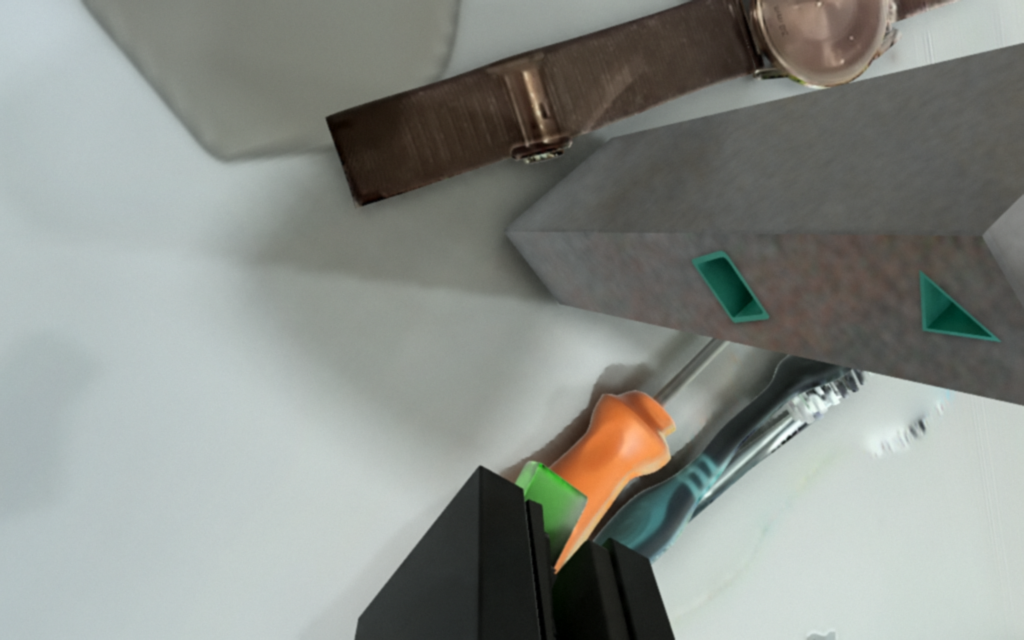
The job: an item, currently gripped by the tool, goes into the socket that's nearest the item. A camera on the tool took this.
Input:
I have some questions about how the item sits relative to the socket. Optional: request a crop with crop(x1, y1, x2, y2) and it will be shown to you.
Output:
crop(370, 140, 810, 580)
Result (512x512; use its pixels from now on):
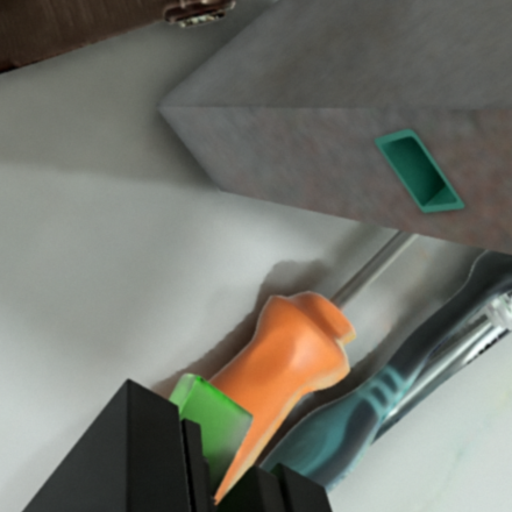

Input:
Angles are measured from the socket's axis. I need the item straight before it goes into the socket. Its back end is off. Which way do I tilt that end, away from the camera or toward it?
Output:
Away from the camera.

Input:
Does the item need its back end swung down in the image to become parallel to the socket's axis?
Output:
no

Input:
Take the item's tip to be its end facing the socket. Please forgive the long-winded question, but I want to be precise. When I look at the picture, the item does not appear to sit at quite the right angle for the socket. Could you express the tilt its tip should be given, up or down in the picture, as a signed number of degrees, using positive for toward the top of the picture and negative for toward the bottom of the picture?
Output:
-19.1°
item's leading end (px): (220, 390)
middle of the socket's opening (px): (418, 173)
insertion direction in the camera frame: [0.74, -0.65, 0.18]
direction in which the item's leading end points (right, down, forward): [0.48, -0.84, 0.26]
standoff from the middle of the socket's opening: 36.1 mm
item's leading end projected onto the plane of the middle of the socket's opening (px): (433, 190)
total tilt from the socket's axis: 19.2°
